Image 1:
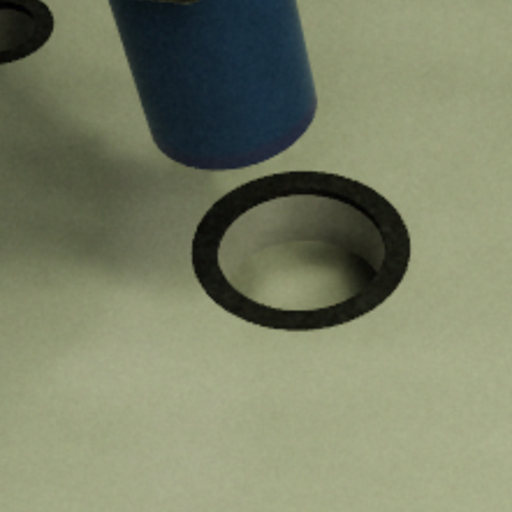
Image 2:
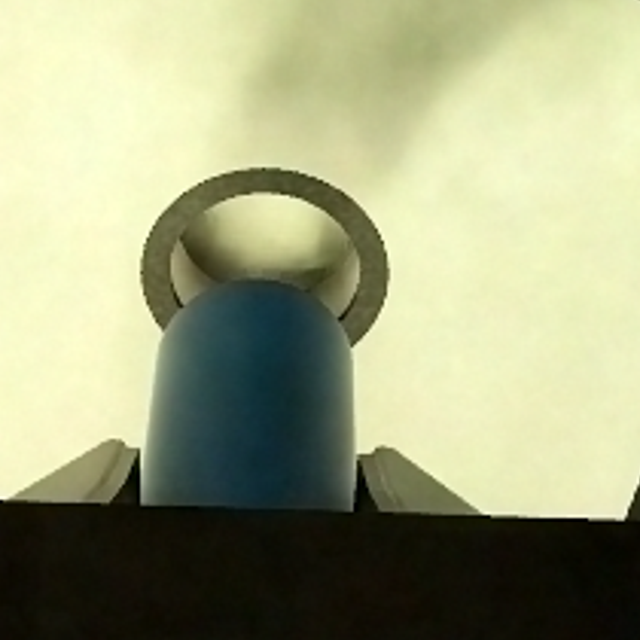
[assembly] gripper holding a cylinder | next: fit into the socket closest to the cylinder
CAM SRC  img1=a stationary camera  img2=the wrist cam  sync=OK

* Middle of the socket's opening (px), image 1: (301, 247)
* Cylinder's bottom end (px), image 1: (234, 114)
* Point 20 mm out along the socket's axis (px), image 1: (292, 101)
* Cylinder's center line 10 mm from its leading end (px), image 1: (211, 31)
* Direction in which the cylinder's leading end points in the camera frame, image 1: [0.10, 0.63, 0.77]
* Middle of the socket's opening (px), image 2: (265, 274)
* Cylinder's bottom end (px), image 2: (254, 365)
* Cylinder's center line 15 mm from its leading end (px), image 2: (248, 480)
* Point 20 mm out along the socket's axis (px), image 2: (255, 433)
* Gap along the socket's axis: 18.7 mm
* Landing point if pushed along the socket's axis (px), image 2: (263, 222)
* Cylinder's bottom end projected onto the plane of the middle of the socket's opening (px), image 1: (246, 250)

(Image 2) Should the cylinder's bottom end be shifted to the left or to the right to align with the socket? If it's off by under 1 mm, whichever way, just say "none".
none

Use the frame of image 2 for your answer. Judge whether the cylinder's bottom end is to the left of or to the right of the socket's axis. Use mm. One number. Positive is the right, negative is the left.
-0.4

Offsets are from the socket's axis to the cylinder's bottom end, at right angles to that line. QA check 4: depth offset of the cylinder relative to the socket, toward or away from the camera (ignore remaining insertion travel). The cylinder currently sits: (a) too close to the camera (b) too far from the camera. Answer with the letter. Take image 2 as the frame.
a

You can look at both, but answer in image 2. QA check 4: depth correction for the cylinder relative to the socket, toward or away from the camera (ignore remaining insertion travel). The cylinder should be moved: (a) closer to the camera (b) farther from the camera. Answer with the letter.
b

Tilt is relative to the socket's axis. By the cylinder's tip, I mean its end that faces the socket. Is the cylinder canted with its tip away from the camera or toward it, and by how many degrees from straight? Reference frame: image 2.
Tip away from the camera, 8°

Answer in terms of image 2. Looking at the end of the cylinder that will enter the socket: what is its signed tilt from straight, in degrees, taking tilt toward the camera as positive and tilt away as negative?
-8°

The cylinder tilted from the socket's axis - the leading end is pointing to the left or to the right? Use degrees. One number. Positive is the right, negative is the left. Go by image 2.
0
